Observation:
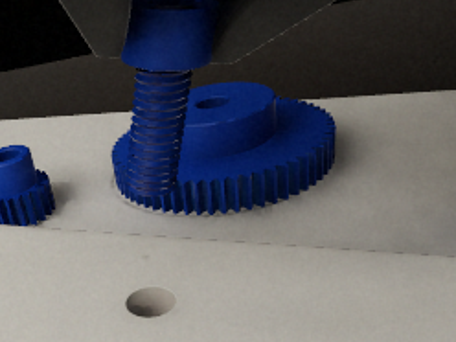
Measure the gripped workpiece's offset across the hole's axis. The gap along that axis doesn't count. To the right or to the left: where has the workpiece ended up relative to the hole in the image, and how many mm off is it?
To the right, 3.0 mm

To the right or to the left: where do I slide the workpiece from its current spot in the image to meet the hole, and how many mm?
To the left, 3.0 mm

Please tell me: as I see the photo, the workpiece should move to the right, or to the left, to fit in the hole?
To the left

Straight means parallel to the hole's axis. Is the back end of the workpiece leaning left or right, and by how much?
Right, 14°

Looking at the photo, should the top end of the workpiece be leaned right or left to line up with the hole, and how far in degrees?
Left, 14°
